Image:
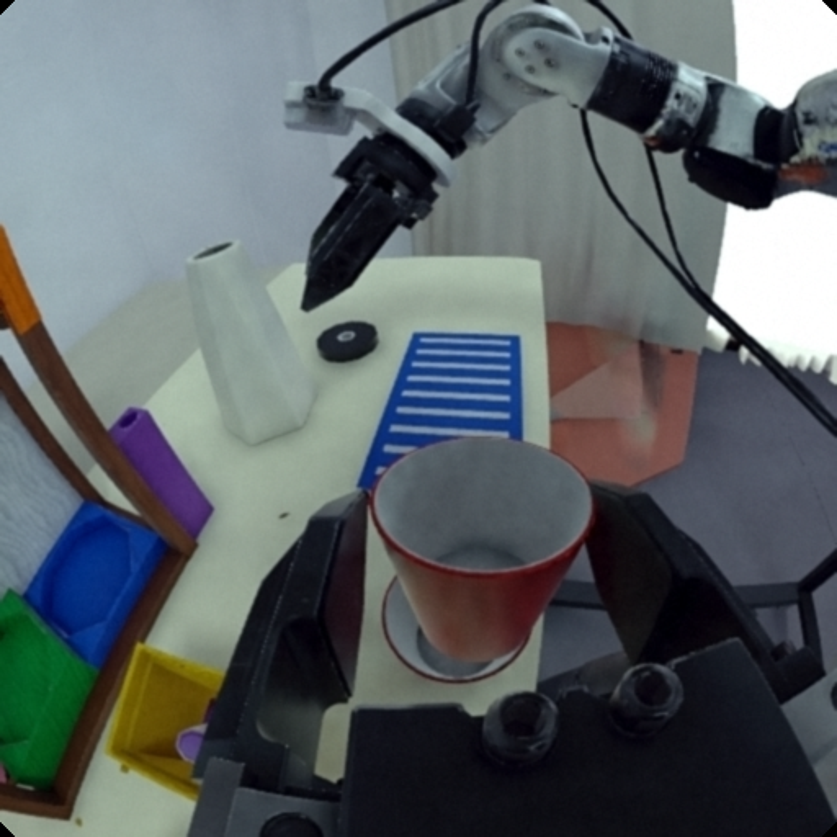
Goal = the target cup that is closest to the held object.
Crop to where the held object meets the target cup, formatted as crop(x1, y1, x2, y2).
crop(260, 390, 680, 810)
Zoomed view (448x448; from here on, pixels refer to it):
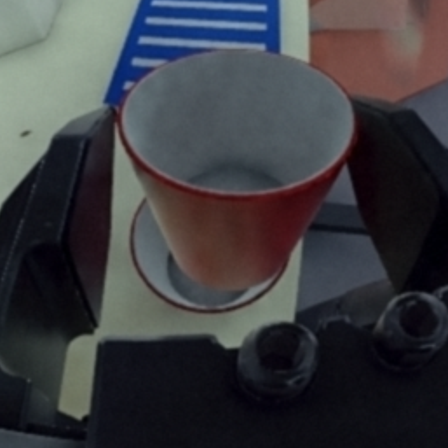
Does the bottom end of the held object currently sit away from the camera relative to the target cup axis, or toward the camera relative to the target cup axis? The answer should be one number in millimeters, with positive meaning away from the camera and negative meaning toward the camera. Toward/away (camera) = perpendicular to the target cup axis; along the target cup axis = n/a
-6
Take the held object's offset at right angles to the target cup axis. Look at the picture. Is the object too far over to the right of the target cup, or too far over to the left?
right
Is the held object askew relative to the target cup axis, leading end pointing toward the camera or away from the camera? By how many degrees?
Toward, 16°
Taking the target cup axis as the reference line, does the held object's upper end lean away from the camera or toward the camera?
Away
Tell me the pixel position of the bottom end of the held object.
(231, 240)
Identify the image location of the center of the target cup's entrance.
(211, 234)
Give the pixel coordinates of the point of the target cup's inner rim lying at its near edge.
(207, 308)
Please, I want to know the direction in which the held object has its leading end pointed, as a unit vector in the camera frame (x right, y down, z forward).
[0.06, 0.90, 0.44]
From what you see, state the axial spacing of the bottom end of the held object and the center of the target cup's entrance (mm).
12 mm
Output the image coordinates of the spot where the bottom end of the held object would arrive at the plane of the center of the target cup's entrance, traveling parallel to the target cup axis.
(230, 252)
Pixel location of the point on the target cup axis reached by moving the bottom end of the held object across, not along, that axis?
(211, 221)
